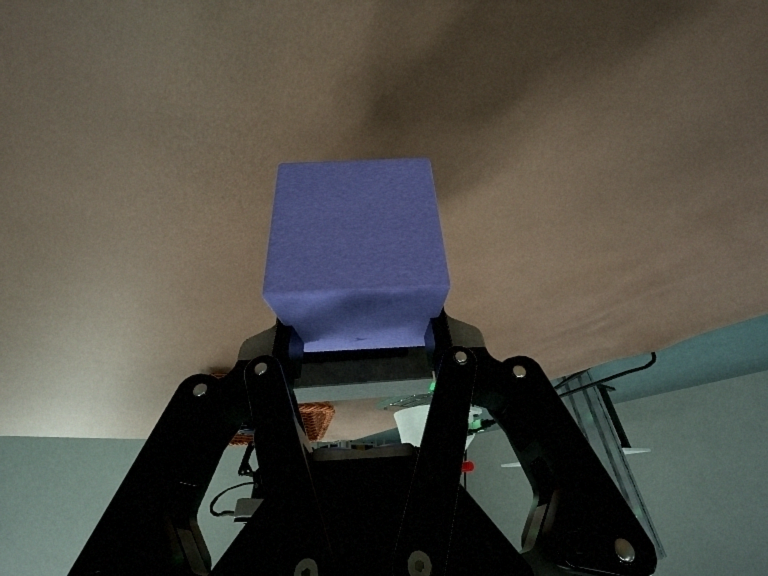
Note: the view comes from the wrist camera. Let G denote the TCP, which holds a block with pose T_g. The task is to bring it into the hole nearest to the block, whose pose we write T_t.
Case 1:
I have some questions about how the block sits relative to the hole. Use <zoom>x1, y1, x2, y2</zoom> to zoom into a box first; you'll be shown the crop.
<zoom>210, 110, 520, 420</zoom>
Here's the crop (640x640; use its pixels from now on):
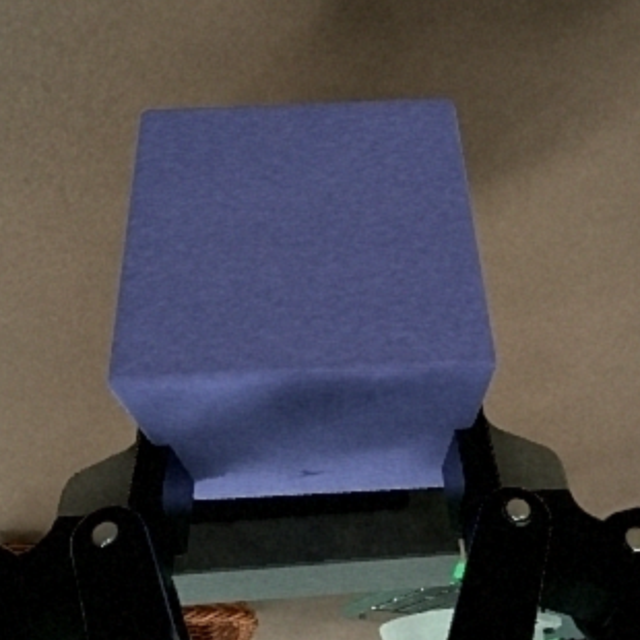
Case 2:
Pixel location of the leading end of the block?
(318, 380)
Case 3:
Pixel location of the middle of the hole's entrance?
(290, 413)
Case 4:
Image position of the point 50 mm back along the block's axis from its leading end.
(304, 265)
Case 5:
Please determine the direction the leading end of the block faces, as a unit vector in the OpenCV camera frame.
[0.00, 0.45, 0.89]
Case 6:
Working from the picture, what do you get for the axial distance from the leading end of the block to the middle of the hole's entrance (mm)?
20.7 mm
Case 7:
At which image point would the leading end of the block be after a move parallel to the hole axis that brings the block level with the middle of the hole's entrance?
(323, 419)
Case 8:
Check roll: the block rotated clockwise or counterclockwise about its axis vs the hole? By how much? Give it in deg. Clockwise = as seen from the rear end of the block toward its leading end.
Clockwise, 1°
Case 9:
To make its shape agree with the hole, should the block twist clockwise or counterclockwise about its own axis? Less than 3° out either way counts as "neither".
neither
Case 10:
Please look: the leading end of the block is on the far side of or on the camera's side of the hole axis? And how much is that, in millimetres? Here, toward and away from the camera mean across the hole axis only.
Camera's side, 3.7 mm
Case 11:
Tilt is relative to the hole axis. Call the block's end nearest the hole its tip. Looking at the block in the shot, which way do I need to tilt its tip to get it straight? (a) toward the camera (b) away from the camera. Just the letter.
a
